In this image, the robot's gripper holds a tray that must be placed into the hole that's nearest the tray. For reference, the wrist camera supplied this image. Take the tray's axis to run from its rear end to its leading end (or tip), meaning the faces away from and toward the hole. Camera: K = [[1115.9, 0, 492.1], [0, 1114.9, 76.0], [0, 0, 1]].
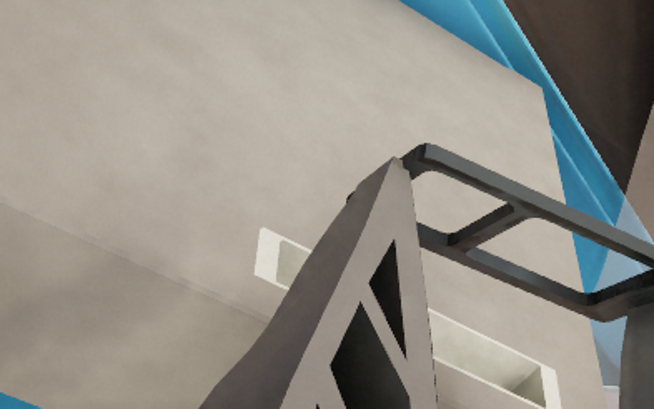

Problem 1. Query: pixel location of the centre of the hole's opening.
(418, 326)
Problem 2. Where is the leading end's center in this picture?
(479, 266)
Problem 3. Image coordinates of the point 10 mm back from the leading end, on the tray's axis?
(547, 233)
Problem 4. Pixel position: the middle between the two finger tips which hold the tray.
(527, 236)
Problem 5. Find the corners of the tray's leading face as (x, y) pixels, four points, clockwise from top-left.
(338, 201), (604, 311), (603, 324), (335, 215)
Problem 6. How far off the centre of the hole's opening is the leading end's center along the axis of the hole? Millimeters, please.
18 mm
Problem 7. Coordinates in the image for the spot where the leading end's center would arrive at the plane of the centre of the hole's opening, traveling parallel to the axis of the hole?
(366, 377)
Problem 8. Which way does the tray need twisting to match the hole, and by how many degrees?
Clockwise, 5°
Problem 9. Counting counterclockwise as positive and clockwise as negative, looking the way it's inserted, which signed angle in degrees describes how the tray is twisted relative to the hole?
5°
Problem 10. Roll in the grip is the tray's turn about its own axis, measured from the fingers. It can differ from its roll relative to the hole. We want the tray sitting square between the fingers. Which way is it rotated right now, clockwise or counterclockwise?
Right now it's rotated clockwise, by 2°.
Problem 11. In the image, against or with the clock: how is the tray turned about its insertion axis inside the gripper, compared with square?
with the clock
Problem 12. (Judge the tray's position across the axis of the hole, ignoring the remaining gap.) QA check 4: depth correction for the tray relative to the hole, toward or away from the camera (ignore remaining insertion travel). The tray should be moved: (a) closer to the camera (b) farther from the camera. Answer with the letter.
b
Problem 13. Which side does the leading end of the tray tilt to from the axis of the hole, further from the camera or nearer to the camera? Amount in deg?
further, 20°
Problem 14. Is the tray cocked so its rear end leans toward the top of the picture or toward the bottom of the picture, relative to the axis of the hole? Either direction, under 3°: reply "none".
down
